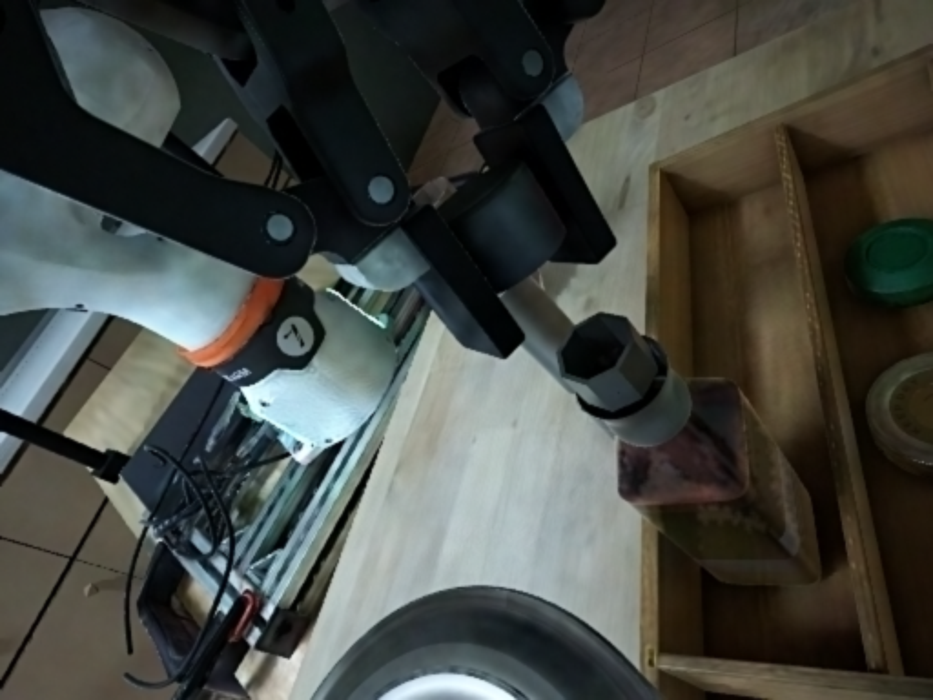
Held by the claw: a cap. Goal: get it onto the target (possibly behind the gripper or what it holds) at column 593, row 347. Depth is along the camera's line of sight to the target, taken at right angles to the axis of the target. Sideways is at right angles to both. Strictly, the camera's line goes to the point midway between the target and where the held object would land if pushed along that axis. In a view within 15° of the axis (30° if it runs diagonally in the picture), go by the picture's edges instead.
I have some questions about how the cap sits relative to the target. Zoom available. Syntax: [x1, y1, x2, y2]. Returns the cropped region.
[390, 140, 700, 450]
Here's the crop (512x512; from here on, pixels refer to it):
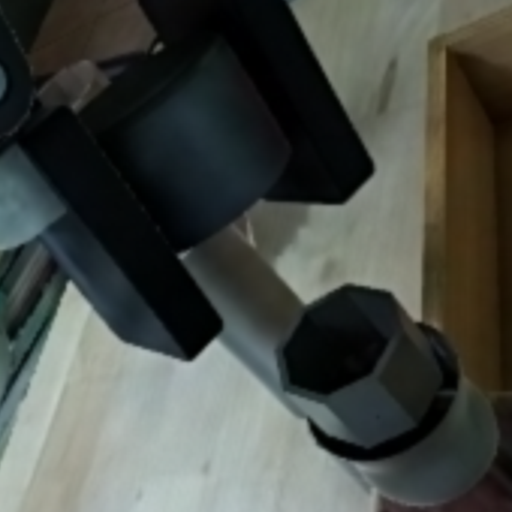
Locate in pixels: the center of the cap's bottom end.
[206, 199]
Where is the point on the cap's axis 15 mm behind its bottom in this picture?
[145, 110]
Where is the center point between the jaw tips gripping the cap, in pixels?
[243, 262]
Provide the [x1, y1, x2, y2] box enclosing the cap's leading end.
[128, 137, 290, 262]
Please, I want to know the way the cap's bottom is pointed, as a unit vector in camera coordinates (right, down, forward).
[0.58, 0.72, 0.39]
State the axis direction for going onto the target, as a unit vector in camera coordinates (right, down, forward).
[0.61, 0.53, 0.59]
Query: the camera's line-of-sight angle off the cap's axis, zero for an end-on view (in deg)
71°
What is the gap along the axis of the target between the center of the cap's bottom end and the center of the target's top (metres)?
0.032 m
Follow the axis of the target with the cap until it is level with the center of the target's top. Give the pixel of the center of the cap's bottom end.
[317, 322]
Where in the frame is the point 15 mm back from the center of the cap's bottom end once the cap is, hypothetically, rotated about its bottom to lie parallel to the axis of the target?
[141, 127]
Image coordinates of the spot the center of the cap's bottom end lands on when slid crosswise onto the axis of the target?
[224, 216]
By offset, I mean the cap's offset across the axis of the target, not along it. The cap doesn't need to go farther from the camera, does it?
No, it doesn't.
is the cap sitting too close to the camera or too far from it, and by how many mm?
too far from the camera, 6 mm
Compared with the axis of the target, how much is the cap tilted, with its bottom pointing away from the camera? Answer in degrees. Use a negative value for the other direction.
-15
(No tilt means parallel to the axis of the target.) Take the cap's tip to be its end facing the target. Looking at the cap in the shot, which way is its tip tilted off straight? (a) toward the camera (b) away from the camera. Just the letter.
a
